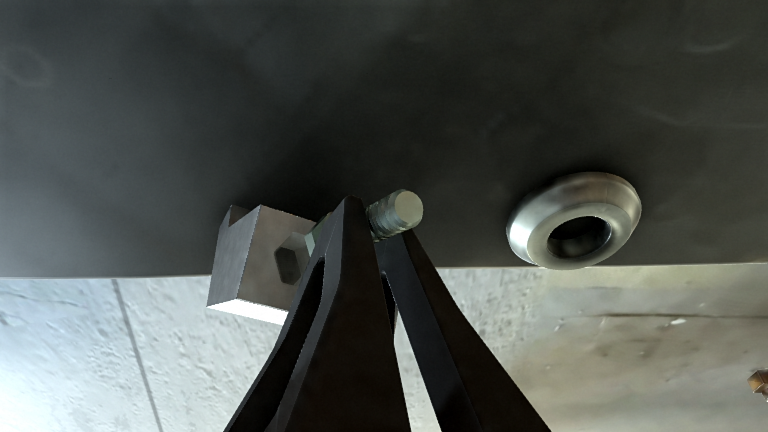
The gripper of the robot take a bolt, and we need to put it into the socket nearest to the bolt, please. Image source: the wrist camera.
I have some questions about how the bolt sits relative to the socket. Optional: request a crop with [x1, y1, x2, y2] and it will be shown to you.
[200, 110, 450, 360]
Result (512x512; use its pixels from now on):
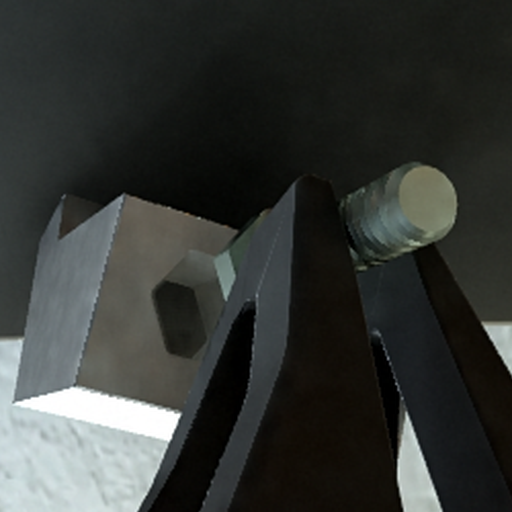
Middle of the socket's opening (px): (208, 308)
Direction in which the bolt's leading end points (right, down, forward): [-0.45, 0.22, 0.86]
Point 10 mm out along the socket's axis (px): (233, 299)
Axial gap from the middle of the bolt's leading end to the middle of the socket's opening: 13.8 mm
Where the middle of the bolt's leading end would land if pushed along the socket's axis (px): (229, 290)
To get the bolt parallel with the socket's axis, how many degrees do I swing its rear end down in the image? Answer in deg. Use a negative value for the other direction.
2
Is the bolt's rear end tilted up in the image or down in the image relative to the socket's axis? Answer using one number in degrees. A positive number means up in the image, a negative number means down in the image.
2
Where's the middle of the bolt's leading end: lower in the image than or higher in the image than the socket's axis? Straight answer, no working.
Higher
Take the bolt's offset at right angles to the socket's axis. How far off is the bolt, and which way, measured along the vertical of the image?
1.3 mm toward the top
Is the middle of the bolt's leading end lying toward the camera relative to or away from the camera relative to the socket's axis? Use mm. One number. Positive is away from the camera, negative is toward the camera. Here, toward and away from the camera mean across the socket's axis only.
3.9
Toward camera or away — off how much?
3.9 mm away from the camera.
